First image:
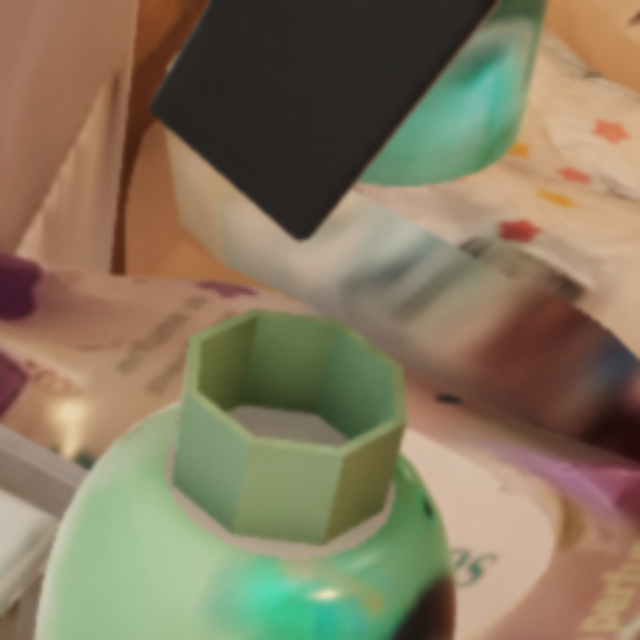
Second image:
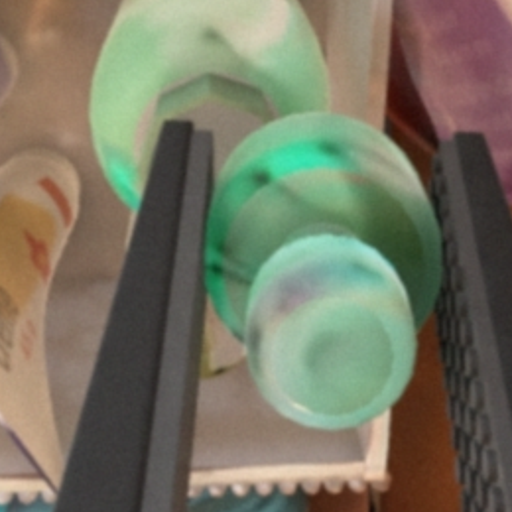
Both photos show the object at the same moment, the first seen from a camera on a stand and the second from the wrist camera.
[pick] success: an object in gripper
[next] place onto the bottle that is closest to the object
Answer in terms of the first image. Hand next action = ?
Tilt the object's tail end 4° right and 4° farther from the camera, pivoting on its leading end. Move the object 3 mm left and 16 mm closer to the camera. Then guide it straight on.
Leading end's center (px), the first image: (377, 102)
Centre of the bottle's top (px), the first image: (297, 378)
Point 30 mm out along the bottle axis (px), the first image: (342, 156)
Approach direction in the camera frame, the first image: [-0.18, 0.70, 0.69]
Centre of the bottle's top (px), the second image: (214, 167)
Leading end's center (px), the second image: (317, 218)
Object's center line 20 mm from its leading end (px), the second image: (323, 272)
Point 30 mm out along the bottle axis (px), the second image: (217, 238)
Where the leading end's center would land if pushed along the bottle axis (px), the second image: (299, 153)
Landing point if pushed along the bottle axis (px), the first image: (332, 308)
